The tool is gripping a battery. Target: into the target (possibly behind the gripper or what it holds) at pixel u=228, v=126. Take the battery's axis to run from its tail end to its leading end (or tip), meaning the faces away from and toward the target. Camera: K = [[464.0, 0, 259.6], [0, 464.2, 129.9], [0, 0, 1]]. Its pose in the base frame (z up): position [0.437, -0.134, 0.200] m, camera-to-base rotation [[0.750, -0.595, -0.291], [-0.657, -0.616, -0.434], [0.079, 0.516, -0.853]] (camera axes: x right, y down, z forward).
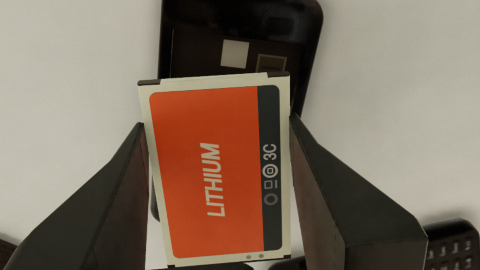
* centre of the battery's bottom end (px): (222, 176)
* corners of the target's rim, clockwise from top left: (172, 27), (307, 45), (271, 203), (160, 195)
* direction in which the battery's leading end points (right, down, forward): [-0.09, -0.45, 0.89]
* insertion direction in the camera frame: [-0.08, -0.52, 0.85]
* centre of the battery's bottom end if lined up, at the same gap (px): (229, 169)
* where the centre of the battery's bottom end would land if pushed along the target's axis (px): (222, 132)
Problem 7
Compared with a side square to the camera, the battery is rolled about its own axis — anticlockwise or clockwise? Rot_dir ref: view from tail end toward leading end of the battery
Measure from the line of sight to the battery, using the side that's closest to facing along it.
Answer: anticlockwise
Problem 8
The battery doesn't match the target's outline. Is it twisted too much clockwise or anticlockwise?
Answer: anticlockwise
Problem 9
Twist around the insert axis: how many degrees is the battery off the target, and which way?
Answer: 11°, counterclockwise
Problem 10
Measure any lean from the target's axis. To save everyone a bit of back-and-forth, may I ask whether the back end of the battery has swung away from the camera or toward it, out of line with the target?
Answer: Toward
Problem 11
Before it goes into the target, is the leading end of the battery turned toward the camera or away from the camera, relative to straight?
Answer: away
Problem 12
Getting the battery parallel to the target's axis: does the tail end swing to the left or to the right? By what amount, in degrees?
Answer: 0 degrees
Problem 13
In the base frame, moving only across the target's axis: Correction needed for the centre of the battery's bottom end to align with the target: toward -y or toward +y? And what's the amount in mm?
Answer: +y, 0.5 mm
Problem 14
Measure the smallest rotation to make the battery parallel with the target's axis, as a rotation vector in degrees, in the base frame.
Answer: [3, -3, 0]
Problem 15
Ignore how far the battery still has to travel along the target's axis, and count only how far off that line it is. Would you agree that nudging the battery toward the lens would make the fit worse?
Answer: No
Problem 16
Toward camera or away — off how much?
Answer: 3.2 mm away from the camera.
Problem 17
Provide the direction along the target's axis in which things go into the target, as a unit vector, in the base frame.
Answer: [0.00, 0.00, -1.00]
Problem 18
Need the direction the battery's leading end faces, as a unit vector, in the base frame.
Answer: [-0.06, -0.06, -1.00]
